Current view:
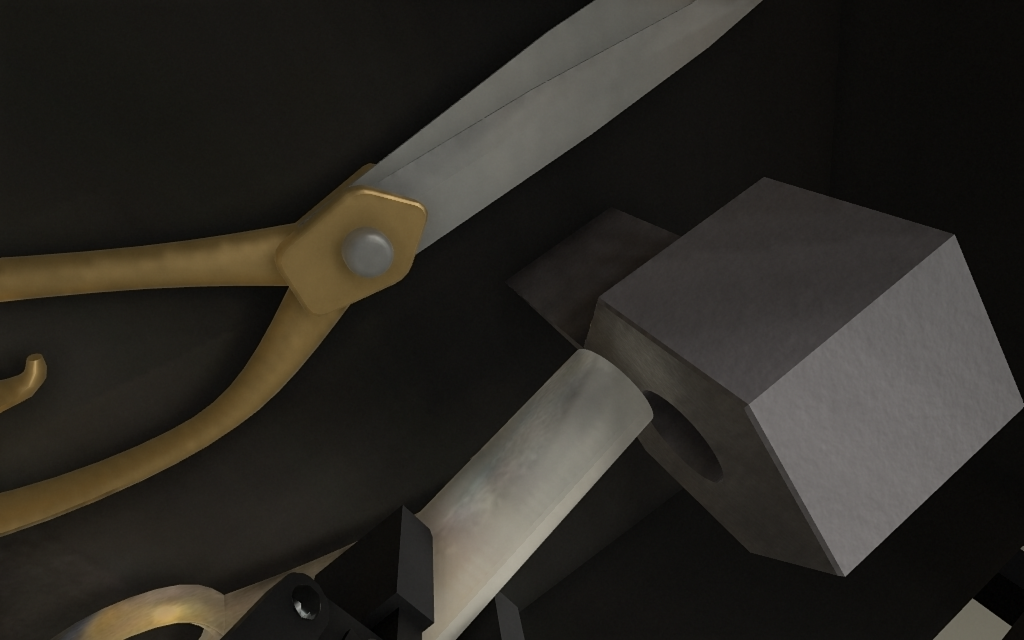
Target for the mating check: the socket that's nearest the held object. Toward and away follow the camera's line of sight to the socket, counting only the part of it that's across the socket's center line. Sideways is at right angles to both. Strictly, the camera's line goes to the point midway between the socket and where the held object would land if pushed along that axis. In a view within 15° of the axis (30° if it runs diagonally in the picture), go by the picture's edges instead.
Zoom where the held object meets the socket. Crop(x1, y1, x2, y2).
crop(260, 160, 740, 640)
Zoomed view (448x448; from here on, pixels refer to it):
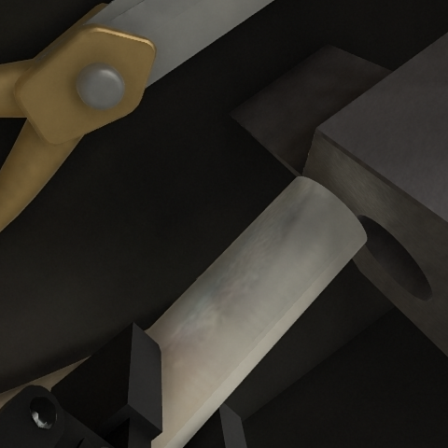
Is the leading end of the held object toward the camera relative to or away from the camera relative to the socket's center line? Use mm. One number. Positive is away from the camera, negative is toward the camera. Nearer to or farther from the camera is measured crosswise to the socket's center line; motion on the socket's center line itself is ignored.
-6.9
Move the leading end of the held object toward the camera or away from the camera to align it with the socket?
away
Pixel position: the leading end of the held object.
[330, 208]
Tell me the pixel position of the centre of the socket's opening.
[391, 257]
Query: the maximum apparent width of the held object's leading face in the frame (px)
95 px
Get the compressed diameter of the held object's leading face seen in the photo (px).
24 px
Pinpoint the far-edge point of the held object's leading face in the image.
[324, 217]
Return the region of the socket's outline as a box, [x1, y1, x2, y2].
[354, 214, 432, 301]
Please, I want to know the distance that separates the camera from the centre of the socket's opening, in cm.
10.0 cm
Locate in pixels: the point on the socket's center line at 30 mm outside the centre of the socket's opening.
[275, 352]
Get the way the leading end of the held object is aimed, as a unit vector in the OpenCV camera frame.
[0.70, -0.68, 0.21]
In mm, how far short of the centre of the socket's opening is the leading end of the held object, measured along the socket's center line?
5.0 mm
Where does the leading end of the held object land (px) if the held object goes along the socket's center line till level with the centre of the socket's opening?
[349, 193]
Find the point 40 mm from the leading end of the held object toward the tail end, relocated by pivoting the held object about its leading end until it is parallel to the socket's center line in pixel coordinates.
[162, 337]
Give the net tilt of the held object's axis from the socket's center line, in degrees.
9 deg
